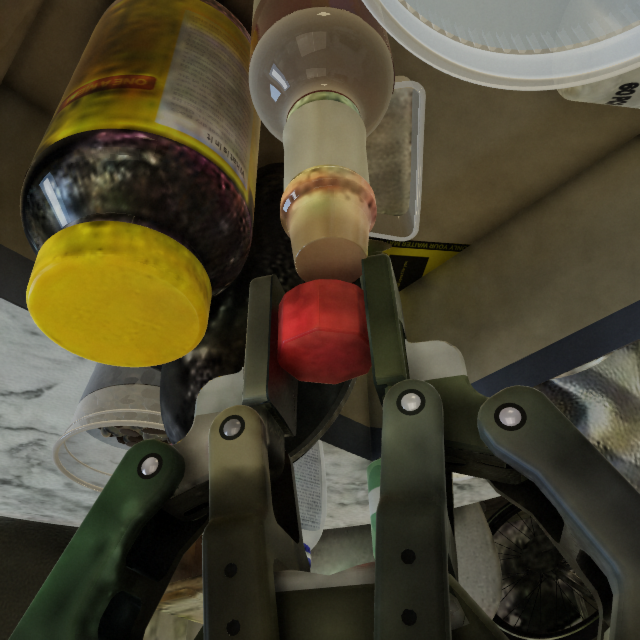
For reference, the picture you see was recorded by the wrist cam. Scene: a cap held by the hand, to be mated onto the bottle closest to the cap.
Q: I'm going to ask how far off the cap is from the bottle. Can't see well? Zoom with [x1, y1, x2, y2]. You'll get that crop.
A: [180, 160, 410, 390]
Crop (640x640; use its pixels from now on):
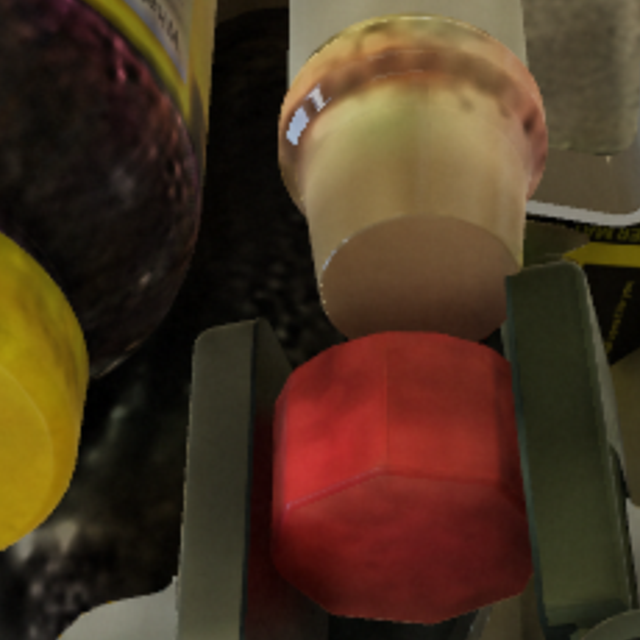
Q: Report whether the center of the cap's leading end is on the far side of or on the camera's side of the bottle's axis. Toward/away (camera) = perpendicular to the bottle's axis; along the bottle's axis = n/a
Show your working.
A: Leading end at [406, 418], bottle at [419, 289]
Gap along the axis ≈ 7.0 mm
Pushed straight on, it lands at [403, 361]
Its miss has a component of 70.8 px away from the camera
Scale that way ≈ 7.55 px/mm
Offset = 70.8 / 7.55 = 9.4 mm
Answer: far side
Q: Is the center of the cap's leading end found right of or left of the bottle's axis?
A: left
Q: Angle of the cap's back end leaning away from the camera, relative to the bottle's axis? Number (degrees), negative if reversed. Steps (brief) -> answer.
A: If it were straight, the cap would be seen about 50° from end-on
It's seen about 53° from end-on
Its back end leans 53 - 50 = 3° away from the camera, so its leading end points towards the camera
Answer: 3
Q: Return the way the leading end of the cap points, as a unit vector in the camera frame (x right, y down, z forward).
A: [-0.02, -0.81, 0.59]
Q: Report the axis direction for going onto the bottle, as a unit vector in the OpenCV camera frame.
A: [-0.03, -0.77, 0.64]
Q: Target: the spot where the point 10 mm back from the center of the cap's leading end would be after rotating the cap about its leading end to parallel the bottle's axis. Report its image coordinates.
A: [410, 505]
